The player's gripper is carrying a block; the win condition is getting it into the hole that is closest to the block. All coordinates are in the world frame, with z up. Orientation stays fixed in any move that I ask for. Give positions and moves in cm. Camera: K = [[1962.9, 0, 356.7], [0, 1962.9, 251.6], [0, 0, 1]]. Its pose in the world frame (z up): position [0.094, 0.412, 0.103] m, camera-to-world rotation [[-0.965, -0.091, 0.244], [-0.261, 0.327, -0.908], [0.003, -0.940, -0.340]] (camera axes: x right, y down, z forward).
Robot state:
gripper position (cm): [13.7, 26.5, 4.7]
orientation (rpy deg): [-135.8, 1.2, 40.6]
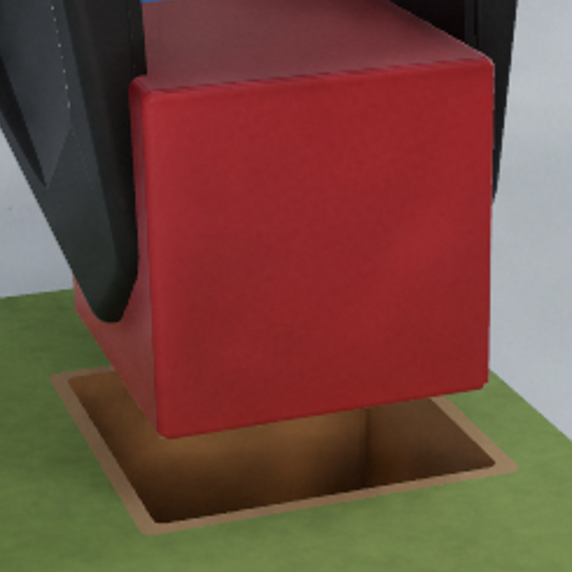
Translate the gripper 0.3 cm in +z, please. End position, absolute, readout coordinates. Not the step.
[13.7, 26.5, 5.0]
